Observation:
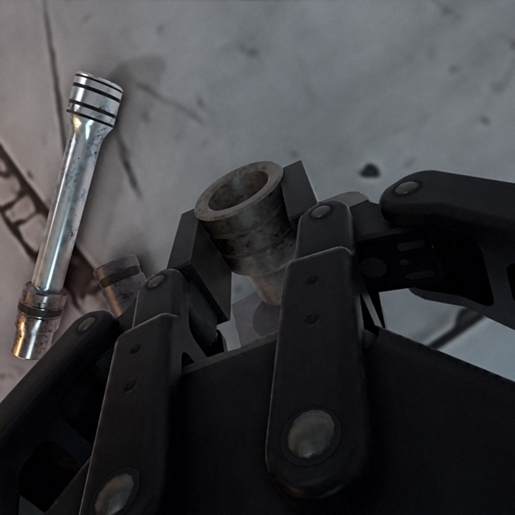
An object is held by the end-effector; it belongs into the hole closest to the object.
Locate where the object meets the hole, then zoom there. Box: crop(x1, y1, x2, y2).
crop(200, 150, 470, 420)
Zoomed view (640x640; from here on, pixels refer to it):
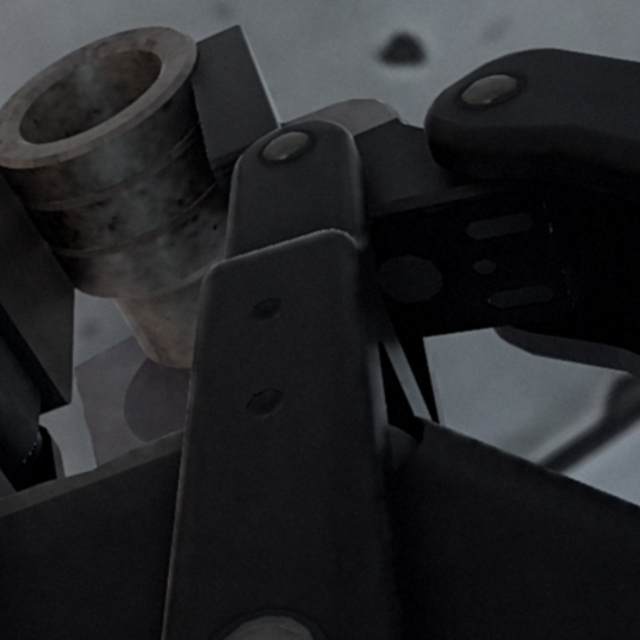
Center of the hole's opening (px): (210, 374)
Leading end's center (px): (209, 315)
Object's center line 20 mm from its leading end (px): (156, 218)
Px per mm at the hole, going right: 6.1
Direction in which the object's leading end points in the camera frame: [0.42, 0.73, 0.53]
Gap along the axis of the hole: 1.2 cm
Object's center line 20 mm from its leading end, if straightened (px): (152, 214)
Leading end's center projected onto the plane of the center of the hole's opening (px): (239, 370)
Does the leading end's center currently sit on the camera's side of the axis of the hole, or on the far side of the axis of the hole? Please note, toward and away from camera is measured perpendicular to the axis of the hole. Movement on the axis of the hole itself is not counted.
Camera's side
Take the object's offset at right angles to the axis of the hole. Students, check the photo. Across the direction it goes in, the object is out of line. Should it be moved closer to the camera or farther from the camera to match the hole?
Farther
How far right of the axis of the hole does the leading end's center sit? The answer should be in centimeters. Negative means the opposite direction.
+0.4
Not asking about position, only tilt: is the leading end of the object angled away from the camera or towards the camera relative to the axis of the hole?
Away
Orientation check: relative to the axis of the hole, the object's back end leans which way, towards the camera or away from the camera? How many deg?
5° towards
